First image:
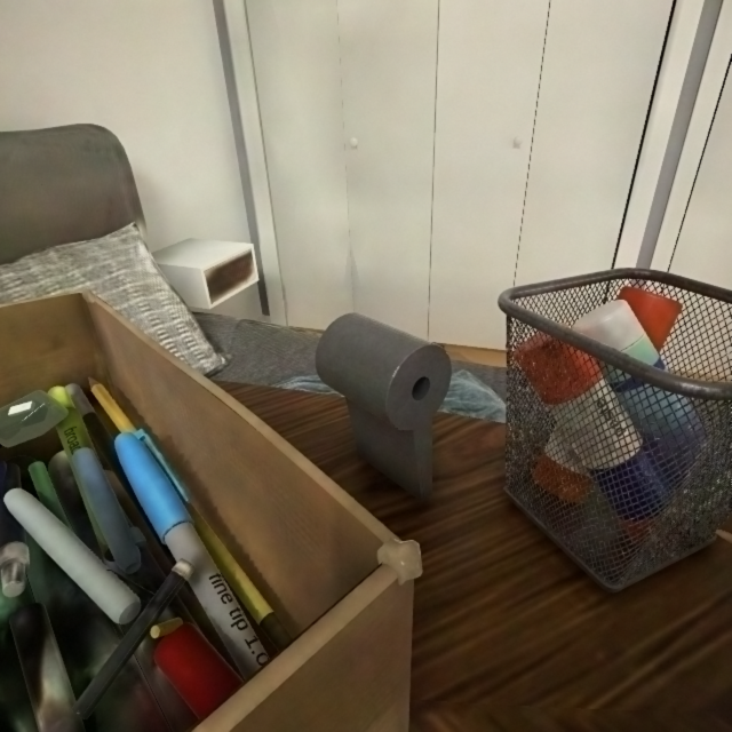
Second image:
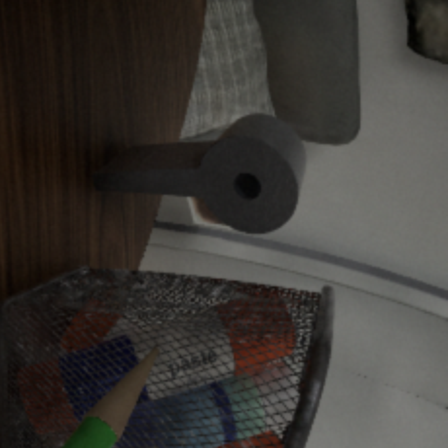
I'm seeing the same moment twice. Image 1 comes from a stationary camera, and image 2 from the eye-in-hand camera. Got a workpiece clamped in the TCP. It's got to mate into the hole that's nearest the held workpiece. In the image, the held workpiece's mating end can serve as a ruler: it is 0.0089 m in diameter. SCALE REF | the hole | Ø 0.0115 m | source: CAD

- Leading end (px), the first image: (715, 530)
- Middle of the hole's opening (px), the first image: (421, 388)
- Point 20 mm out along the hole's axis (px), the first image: (455, 406)
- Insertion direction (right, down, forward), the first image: [-0.64, -0.34, 0.69]
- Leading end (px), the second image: (156, 349)
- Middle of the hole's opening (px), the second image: (247, 186)
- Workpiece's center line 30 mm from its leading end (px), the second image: (87, 446)
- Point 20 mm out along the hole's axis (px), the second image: (238, 202)
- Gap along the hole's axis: 114.4 mm
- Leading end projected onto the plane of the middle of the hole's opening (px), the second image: (248, 193)
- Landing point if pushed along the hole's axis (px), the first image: (425, 385)

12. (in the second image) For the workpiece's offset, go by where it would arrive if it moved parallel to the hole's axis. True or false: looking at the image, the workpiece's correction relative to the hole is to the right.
False

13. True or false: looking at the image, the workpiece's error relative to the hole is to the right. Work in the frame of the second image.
True

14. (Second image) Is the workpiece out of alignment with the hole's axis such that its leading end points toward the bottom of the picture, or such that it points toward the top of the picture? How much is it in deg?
Up, 12.3°

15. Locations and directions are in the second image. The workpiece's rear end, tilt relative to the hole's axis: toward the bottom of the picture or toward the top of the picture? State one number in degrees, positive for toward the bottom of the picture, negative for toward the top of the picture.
12.3

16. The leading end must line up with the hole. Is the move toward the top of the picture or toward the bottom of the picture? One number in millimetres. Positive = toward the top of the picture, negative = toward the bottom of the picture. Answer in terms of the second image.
2.5

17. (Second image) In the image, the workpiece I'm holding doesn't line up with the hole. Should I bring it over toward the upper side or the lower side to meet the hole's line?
upper
